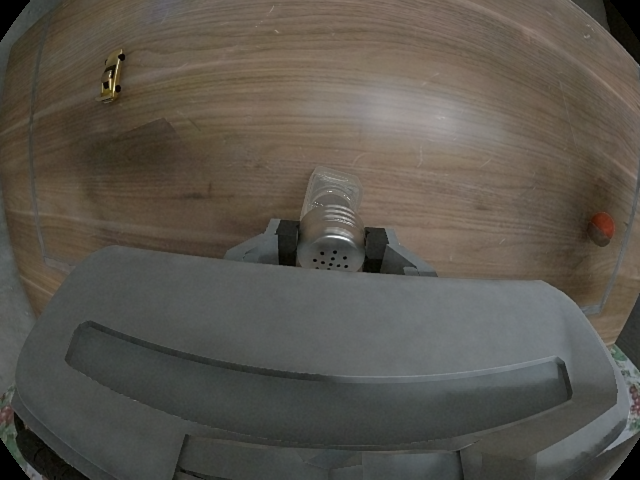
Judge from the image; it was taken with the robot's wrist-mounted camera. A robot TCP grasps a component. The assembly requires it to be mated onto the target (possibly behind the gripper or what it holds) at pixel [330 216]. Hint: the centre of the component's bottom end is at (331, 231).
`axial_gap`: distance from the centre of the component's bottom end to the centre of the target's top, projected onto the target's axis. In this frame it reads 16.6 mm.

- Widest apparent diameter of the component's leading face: 65 px
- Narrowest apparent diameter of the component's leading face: 51 px
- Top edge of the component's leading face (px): (332, 204)
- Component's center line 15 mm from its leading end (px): (331, 252)
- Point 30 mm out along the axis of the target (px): (329, 232)
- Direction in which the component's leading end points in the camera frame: [0.06, -0.66, 0.75]
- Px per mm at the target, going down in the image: 1.7
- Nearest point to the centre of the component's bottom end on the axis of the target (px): (330, 224)
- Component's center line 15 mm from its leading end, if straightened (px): (331, 241)
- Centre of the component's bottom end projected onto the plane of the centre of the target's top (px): (332, 222)

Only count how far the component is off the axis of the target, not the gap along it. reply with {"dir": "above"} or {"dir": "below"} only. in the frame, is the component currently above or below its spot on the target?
{"dir": "below"}

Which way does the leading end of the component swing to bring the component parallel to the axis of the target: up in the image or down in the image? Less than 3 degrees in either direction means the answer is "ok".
Down

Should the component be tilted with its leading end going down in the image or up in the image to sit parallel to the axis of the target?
Down

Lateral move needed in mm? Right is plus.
-0.9 mm

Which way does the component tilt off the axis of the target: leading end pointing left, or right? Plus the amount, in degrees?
0 degrees
